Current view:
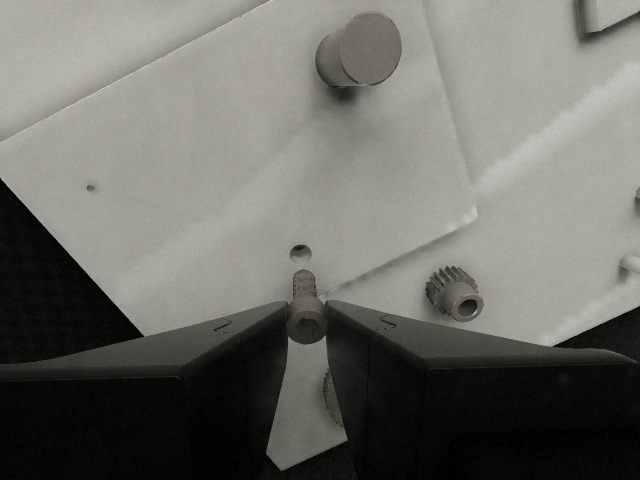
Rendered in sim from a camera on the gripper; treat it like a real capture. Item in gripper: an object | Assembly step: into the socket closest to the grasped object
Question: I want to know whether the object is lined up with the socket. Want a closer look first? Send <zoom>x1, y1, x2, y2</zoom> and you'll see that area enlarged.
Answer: <zoom>230, 220, 360, 350</zoom>
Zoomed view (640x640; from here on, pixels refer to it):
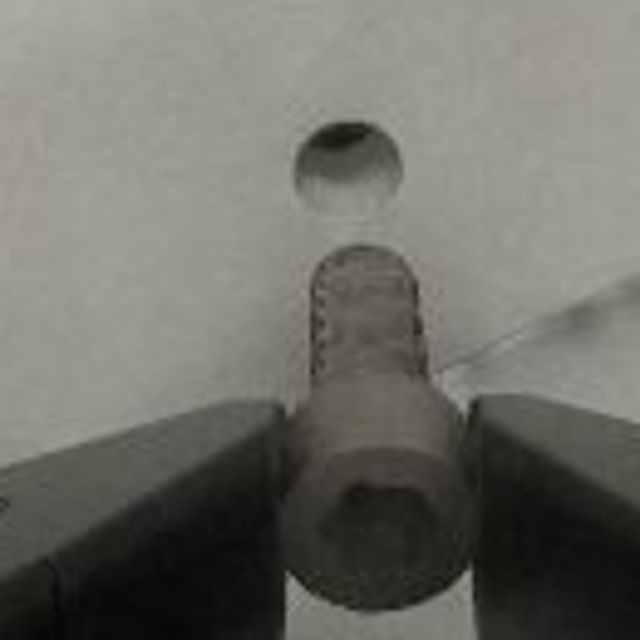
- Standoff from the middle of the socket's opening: 16.6 mm
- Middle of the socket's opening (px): (348, 172)
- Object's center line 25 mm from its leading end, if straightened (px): (408, 491)
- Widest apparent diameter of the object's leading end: 109 px
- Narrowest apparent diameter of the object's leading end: 93 px
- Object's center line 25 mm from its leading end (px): (378, 497)
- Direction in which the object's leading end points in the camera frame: [-0.08, -0.41, 0.91]
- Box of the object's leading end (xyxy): [309, 242, 417, 336]
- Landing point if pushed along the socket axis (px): (342, 191)
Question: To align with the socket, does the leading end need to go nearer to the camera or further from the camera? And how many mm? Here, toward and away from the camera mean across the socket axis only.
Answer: Nearer, 1.6 mm
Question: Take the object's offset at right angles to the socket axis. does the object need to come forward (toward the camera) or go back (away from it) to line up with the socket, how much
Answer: forward, 1.6 mm
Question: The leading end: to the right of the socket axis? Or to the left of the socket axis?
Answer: Left
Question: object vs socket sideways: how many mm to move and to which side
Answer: 0.9 mm, right
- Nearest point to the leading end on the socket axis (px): (371, 269)
